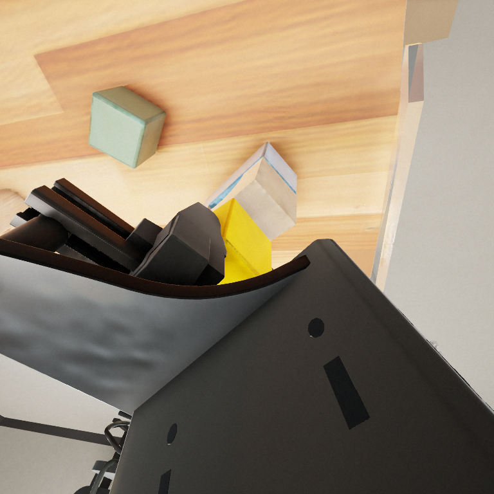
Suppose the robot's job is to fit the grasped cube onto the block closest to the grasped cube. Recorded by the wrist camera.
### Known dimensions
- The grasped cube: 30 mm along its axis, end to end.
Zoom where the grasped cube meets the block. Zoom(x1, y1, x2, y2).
zoom(120, 30, 380, 290)
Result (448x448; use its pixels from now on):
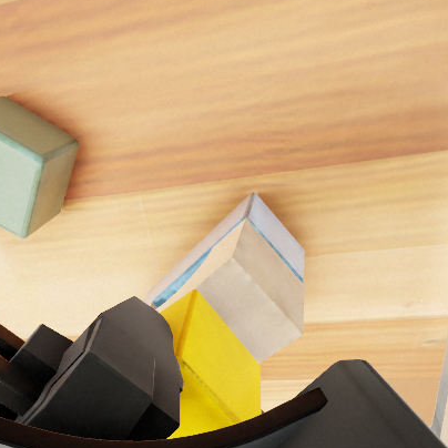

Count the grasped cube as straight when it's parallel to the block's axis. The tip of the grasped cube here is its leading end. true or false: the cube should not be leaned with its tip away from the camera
true

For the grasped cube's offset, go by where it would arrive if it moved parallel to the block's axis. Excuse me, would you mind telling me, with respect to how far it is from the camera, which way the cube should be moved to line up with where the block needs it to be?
Farther from the camera

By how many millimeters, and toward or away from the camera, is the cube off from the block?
9 mm toward the camera.

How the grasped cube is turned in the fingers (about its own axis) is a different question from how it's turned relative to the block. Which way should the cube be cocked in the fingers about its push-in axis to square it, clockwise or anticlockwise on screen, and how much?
anticlockwise, 8°

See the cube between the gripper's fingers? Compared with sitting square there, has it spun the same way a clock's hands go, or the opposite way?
It has spun the same way as a clock's hands, by 8°.

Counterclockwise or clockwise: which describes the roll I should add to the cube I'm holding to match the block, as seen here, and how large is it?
Counterclockwise, 7°.

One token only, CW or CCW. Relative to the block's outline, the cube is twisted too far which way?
CW

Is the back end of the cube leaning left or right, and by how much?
Right, 4°

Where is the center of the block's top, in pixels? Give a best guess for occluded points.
[191, 355]

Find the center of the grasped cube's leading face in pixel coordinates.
[188, 354]

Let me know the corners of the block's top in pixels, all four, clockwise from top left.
[96, 371], [231, 256], [304, 335], [163, 425]

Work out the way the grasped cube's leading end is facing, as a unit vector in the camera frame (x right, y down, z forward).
[0.07, -0.60, 0.80]

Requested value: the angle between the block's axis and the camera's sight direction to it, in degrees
38°

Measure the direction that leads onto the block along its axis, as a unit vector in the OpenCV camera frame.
[0.17, -0.61, 0.77]

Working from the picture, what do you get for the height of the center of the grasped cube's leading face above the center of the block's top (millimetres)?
12 mm

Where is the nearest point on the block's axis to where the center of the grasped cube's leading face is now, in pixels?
[182, 380]

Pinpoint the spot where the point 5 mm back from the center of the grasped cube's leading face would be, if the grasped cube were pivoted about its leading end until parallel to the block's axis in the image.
[184, 365]

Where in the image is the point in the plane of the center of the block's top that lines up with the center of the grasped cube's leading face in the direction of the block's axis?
[197, 329]
